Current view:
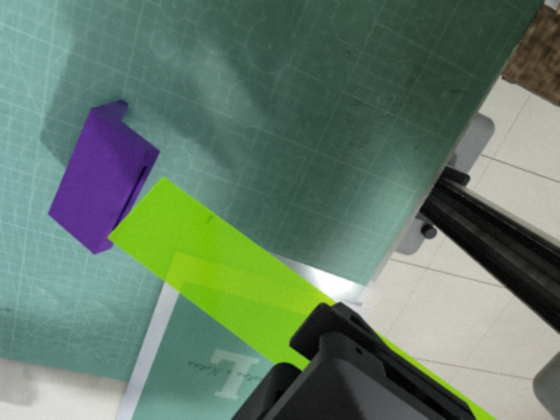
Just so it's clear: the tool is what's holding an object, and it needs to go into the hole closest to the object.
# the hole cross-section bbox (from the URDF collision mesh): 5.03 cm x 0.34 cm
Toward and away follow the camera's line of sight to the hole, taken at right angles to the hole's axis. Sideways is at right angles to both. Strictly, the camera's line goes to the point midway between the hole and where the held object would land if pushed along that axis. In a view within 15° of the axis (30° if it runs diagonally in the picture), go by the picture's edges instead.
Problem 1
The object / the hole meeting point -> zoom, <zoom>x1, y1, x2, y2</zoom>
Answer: <zoom>90, 130, 350, 390</zoom>
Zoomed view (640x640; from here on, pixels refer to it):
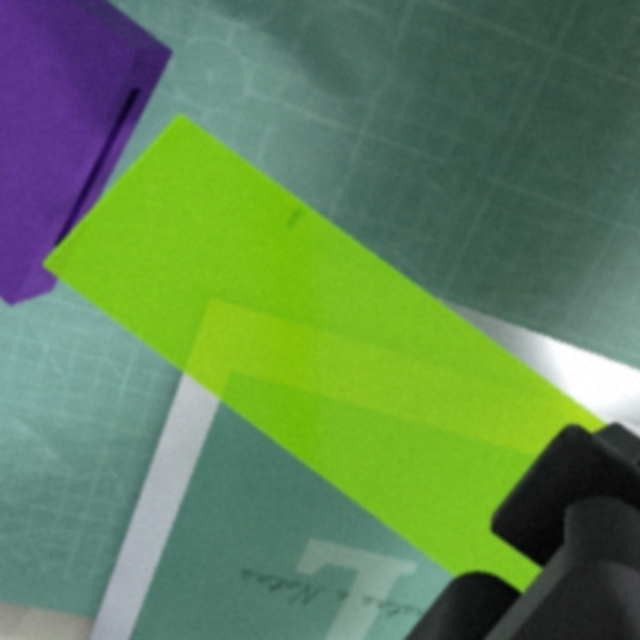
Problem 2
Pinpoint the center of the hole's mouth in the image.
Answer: (95, 170)
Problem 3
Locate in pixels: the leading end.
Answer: (114, 187)
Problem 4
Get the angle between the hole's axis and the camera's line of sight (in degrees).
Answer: 61
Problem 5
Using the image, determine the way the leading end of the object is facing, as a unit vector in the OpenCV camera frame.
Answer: [-0.81, -0.58, 0.06]
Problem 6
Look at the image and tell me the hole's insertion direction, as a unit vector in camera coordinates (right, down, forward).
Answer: [-0.79, -0.60, 0.14]
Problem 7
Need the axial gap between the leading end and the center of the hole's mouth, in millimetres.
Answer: 6.7
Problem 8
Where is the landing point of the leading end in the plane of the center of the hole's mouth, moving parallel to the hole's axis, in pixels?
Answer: (95, 171)
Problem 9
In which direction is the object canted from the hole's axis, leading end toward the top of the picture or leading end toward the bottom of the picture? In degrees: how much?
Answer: 3° down
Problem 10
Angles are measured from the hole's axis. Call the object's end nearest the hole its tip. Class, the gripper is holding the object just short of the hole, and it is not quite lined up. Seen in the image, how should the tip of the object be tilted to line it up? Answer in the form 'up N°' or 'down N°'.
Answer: up 3°
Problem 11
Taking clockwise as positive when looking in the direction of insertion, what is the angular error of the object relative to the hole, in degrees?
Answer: 34°
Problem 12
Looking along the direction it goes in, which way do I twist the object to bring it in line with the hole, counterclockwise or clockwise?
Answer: Twist it 34° counterclockwise.
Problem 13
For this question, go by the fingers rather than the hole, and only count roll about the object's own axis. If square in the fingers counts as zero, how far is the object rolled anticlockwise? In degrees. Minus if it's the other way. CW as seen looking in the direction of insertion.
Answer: -29
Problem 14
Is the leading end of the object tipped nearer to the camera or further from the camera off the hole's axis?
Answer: Nearer
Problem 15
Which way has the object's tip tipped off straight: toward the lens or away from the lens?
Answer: Toward the lens, by 4°.
